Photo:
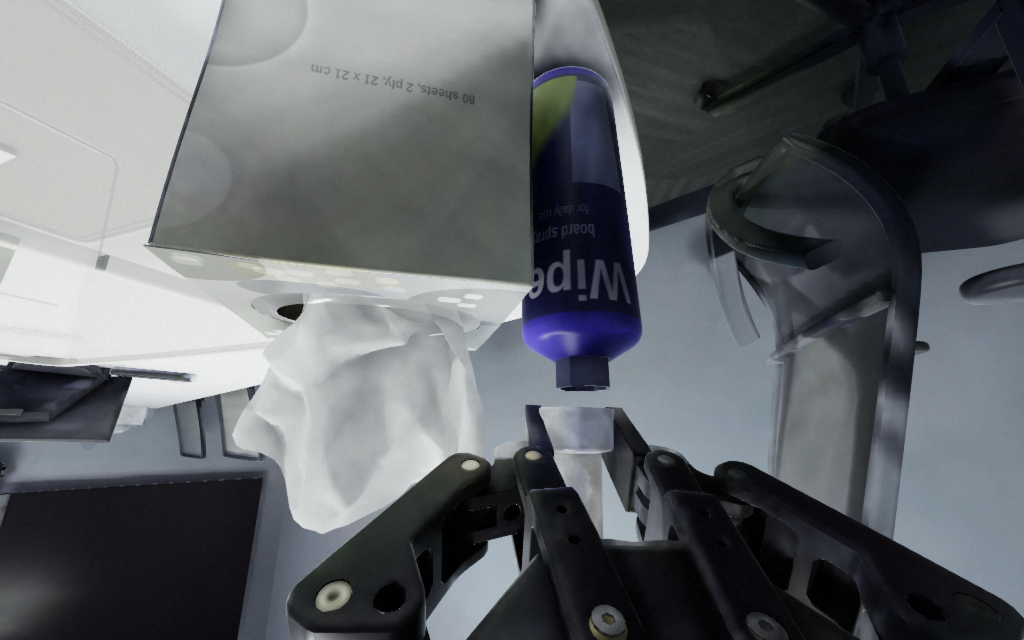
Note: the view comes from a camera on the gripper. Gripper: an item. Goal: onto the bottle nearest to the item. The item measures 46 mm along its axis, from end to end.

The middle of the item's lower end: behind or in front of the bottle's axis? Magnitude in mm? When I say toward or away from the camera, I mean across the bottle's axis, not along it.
Unclear from this view: probably between 12.0 mm in front and 3.0 mm behind. I'd look again from closer, or from another side.
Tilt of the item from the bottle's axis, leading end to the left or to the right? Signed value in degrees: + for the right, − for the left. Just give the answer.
+1.4
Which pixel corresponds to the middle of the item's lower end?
(575, 408)
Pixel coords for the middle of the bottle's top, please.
(583, 388)
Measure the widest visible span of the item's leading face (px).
75 px
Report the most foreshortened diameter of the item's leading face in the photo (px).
3 px
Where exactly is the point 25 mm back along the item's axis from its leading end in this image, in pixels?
(576, 476)
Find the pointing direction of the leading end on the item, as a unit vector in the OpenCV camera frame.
[0.02, -0.97, 0.24]
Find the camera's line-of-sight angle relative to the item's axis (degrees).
87.8 degrees
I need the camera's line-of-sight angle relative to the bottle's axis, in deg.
83.4 degrees
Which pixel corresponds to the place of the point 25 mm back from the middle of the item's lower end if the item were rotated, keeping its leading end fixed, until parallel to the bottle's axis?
(578, 477)
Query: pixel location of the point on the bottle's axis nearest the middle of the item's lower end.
(584, 410)
